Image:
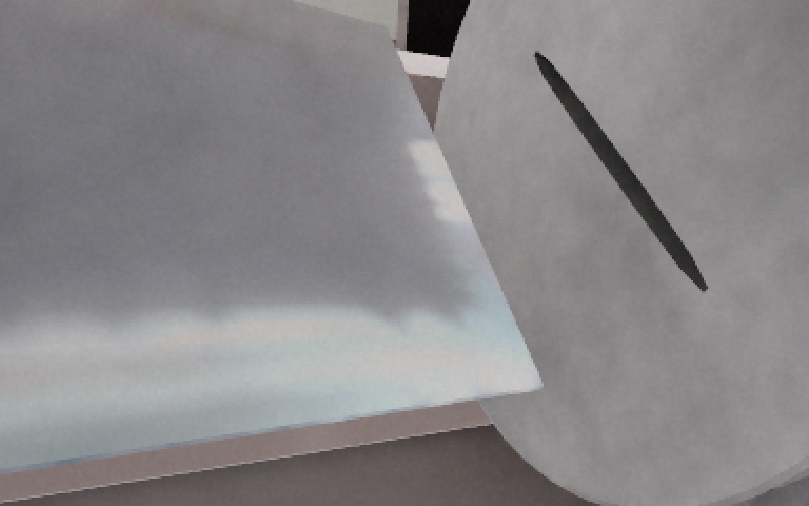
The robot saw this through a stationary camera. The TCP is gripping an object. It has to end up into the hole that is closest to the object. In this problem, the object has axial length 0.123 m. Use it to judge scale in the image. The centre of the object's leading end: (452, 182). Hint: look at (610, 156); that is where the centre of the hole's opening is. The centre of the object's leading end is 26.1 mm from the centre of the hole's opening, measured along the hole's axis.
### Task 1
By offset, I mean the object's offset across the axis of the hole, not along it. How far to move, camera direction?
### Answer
5.9 mm away from the camera.

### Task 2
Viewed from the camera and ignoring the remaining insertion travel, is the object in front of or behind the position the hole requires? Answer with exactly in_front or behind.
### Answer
in_front

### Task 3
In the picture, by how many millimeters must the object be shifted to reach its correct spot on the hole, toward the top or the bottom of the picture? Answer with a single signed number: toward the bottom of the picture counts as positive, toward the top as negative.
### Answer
-6.7 mm

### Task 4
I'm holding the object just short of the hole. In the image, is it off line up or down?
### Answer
down

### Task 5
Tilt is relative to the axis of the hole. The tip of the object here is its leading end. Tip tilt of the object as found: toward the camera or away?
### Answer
As found, the tip is tilted 2° toward the camera.

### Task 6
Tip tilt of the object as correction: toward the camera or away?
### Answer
As correction, the tip should be tilted 2° away from the camera.

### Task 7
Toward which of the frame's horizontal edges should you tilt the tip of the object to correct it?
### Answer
Toward the bottom edge

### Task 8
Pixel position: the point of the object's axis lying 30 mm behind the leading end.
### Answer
(44, 137)

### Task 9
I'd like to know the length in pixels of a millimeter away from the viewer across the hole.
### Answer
5.1

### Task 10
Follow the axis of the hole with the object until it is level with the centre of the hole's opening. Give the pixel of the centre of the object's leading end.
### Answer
(630, 214)
